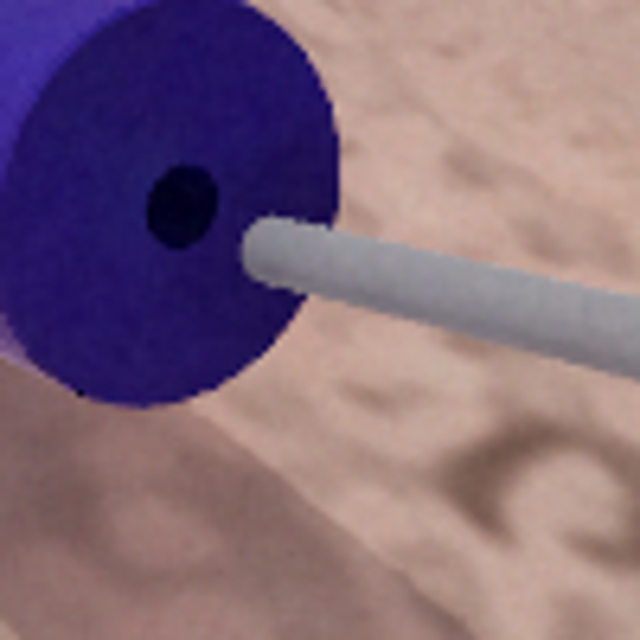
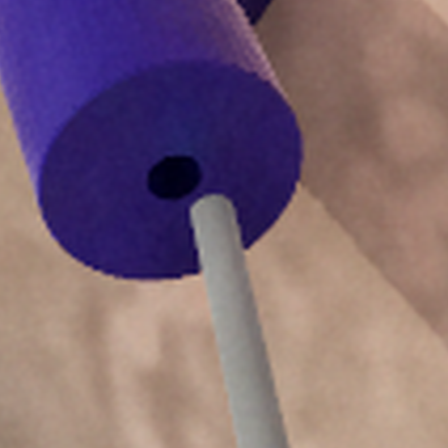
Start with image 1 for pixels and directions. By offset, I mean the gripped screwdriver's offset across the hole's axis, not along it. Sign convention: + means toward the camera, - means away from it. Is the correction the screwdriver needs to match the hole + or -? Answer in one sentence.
The correction is +.
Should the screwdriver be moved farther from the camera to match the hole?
No
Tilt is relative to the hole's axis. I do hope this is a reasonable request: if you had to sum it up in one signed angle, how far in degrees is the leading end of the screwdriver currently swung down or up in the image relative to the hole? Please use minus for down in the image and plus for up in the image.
-4°
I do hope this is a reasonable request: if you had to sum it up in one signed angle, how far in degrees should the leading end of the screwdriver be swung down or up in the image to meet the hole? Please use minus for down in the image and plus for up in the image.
+4°
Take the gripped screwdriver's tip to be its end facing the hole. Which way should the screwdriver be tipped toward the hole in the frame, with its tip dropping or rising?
rising
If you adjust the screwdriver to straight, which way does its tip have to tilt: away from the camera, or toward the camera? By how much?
Toward the camera, 6 degrees
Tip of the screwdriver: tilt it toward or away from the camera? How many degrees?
Toward, 6°
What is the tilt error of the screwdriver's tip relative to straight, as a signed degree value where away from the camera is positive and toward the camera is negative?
+6°
